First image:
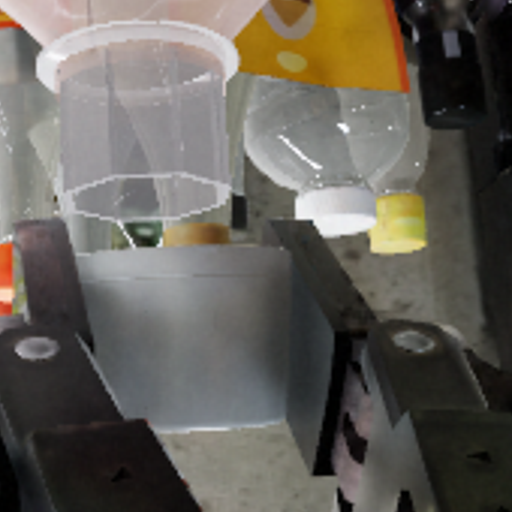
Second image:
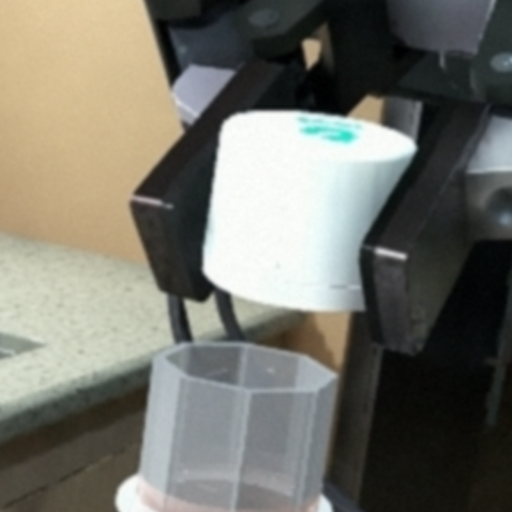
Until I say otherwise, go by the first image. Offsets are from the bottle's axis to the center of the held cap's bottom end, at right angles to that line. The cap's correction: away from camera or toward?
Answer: Away from the camera.

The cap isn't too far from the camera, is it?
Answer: No, it isn't.

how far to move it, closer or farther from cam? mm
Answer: farther, 13.2 mm

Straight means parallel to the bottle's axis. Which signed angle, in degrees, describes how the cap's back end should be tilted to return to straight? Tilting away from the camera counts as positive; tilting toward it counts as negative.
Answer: -8°

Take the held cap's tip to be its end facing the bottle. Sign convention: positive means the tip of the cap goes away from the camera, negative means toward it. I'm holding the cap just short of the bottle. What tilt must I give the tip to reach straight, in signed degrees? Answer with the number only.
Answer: 8

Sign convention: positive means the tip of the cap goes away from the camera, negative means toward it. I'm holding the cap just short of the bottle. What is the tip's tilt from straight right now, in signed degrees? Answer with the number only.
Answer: -8

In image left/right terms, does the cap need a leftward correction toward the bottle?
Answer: Yes

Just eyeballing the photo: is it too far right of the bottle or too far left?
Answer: It's too far right.
